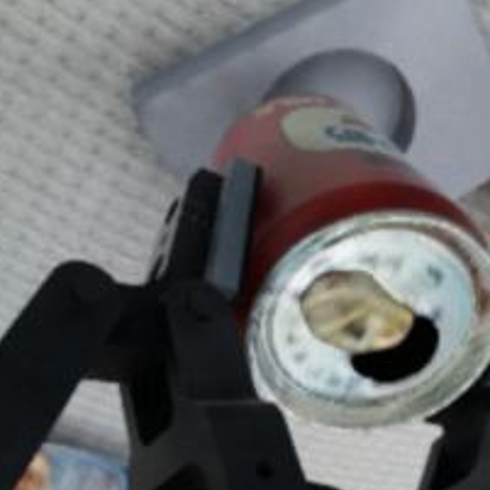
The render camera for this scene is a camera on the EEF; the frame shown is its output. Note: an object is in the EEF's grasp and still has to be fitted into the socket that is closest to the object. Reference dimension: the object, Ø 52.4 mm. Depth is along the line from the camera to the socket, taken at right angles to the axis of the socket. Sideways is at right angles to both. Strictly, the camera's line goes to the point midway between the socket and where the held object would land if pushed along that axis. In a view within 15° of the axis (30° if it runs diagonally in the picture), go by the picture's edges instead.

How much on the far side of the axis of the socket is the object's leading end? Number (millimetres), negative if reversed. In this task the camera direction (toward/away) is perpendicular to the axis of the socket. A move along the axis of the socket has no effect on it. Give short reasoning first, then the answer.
Leading end at x=300, y=178, socket at x=337, y=128
Gap along the axis ≈ 32.8 mm
Pushed straight in, it lands at x=277, y=131
Its miss has a component of 26.2 px closer to the camera
Scale that way ≈ 2.6 px/mm
Offset = 26.2 / 2.6 = 10.1 mm
Answer: -10.1
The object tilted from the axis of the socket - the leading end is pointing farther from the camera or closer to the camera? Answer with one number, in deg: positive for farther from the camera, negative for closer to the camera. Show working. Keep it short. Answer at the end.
If it were straight, the object would be seen about 32° from end-on
It's seen about 22° from end-on
Its rear end leans 32 - 22 = 10° closer to the camera, so its leading end points farther from the camera
Answer: 10
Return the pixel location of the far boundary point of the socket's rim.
x=370, y=188
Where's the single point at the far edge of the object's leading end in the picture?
x=341, y=246
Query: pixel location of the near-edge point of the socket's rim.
x=300, y=60
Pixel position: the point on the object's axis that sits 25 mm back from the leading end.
x=316, y=210
